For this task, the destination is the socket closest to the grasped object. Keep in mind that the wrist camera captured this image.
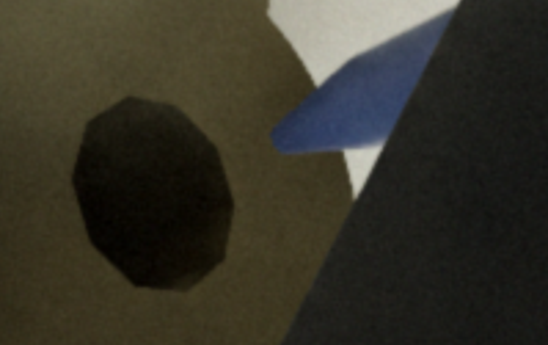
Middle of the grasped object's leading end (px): (281, 139)
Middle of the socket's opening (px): (157, 192)
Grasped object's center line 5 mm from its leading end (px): (342, 113)
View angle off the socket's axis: 43.7°

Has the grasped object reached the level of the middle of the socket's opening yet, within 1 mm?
No
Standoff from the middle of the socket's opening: 5 mm
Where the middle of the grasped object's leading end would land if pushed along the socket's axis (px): (222, 165)
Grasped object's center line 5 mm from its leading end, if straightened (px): (338, 114)

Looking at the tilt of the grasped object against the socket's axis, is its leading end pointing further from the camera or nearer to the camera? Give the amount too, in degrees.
4.4° nearer

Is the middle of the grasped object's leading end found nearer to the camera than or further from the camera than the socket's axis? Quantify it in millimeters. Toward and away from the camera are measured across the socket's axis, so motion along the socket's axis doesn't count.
6 mm further
